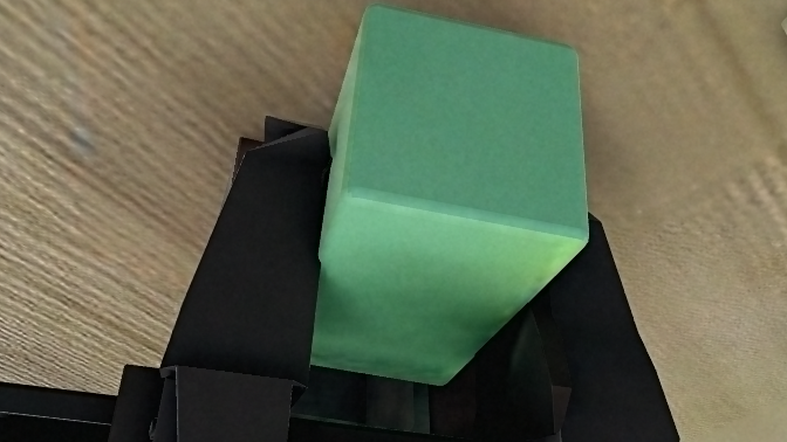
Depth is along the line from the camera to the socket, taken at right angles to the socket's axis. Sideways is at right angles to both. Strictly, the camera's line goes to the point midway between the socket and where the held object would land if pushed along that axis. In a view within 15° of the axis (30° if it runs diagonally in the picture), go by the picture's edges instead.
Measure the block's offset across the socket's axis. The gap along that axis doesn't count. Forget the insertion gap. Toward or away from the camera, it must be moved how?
Toward the camera
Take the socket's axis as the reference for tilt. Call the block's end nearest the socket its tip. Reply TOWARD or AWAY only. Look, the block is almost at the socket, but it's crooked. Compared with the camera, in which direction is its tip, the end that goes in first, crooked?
AWAY
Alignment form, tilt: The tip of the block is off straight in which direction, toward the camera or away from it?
The tip is off straight by 13° away from the camera.
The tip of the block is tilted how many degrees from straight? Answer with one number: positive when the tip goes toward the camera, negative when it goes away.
-13°
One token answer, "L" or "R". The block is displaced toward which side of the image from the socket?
R
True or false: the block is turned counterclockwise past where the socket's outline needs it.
False
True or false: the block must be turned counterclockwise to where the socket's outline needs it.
True
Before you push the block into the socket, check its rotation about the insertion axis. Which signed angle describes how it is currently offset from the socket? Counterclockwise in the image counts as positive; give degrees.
-2°
